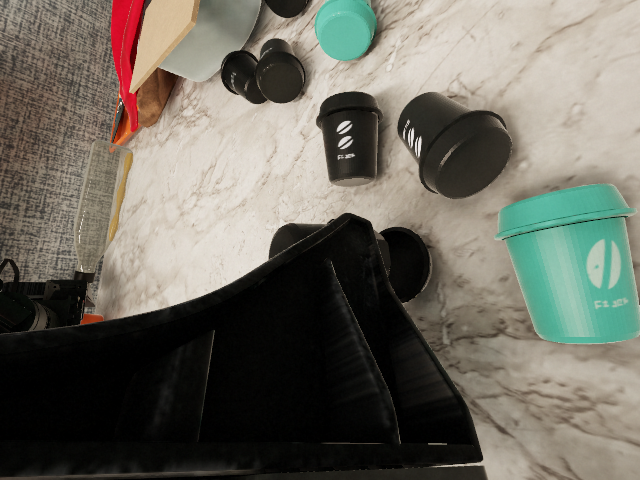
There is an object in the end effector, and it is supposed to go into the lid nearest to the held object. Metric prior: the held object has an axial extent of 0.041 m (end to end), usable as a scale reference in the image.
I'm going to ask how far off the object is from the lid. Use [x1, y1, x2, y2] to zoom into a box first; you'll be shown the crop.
[330, 170, 480, 320]
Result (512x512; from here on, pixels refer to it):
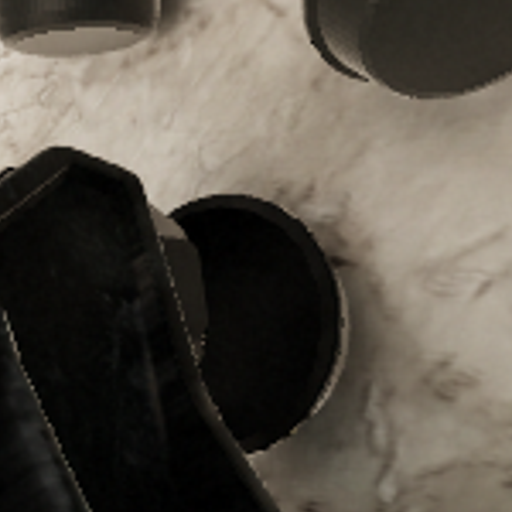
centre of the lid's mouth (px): [212, 323]
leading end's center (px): [119, 314]
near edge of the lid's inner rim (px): [320, 343]
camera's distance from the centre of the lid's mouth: 15.8 cm
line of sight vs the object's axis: 47°
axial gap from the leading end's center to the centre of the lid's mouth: 17.9 mm
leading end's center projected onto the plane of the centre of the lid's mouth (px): [199, 329]
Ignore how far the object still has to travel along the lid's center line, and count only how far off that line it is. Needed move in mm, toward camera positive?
1.9 mm
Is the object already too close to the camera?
No
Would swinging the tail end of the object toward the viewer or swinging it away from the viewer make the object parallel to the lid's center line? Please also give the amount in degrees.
toward, 8°
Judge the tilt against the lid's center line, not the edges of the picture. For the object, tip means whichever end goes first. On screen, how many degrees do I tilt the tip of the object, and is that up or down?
5°, down
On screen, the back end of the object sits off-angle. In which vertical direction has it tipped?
Down
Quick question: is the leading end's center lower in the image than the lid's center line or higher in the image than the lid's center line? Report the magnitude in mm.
lower, 1.1 mm
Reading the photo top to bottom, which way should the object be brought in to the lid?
Toward the top
